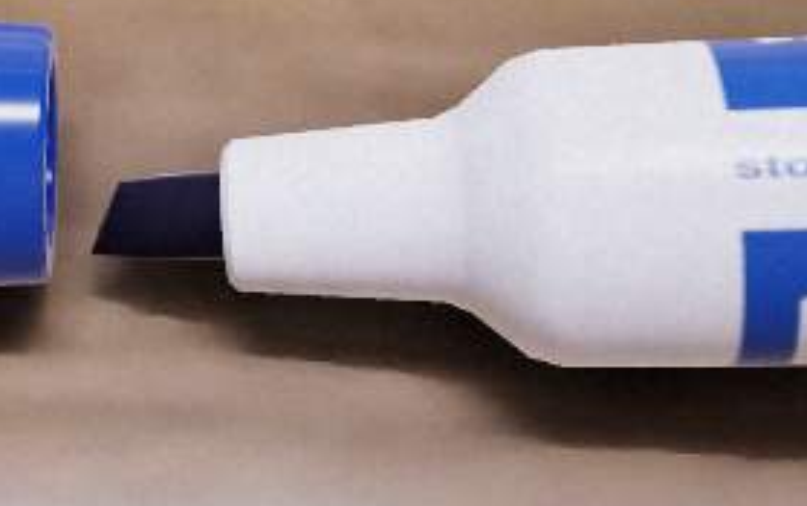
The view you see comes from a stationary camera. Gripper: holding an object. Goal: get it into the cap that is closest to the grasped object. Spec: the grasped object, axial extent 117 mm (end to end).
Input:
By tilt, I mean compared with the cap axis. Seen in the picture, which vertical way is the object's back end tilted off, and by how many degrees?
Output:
Up, 3°
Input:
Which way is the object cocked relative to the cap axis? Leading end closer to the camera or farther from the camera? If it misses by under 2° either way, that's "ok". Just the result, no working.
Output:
Farther
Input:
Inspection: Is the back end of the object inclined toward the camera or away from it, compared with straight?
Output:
The back end is inclined 7° toward the camera.
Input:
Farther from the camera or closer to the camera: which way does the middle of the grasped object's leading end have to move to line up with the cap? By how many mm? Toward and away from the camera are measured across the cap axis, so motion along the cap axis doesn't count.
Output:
Can't tell exactly from this view: somewhere between 11.0 mm closer and 2.0 mm farther. I'd look again from closer, or from another side.
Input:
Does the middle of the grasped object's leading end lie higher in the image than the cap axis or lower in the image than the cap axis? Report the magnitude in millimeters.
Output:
Lower, 4.7 mm
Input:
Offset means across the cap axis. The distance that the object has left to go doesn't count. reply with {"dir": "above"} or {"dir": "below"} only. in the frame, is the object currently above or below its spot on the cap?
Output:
{"dir": "below"}
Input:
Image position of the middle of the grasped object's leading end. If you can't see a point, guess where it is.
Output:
[86, 232]
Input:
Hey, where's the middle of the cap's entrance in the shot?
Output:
[51, 152]
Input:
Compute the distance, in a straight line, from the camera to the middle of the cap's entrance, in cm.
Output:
12.3 cm
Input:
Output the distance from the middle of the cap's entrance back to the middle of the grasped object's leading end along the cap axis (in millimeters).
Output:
2.1 mm
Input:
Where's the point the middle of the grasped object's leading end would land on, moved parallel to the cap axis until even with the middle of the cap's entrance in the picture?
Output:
[51, 231]
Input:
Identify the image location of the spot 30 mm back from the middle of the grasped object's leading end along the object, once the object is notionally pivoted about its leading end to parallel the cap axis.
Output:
[592, 242]
